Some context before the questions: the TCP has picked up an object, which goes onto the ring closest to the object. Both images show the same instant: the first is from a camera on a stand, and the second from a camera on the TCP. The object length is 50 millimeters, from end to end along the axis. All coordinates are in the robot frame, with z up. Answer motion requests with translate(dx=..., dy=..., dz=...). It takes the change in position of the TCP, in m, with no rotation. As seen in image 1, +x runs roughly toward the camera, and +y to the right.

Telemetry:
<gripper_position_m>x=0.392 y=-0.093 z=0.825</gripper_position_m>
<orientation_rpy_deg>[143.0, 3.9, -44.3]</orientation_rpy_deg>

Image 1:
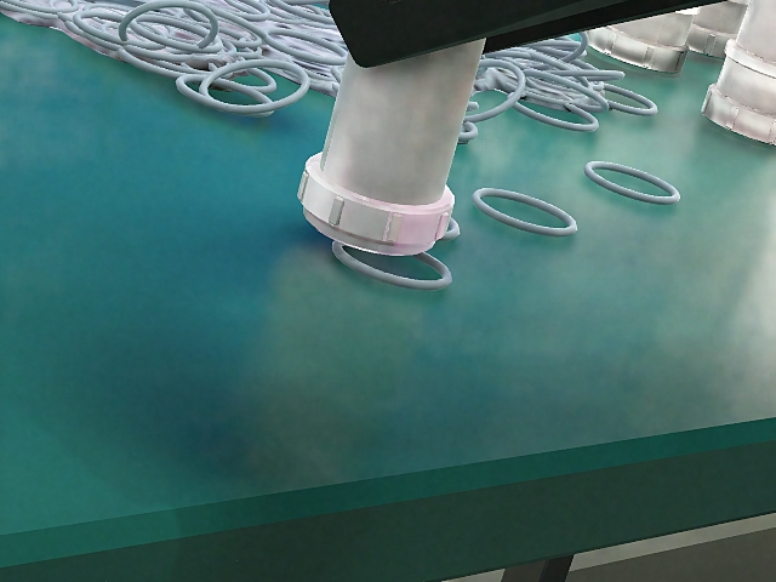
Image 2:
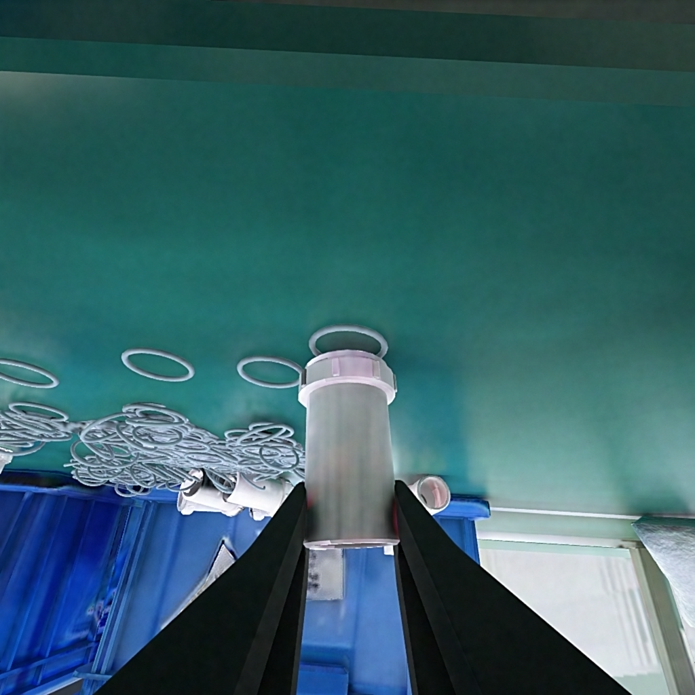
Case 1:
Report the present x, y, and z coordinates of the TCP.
x=0.392 y=-0.093 z=0.825

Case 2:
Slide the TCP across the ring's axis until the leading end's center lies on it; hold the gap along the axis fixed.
translate(dx=0.006, dy=0.006, dz=0.000)
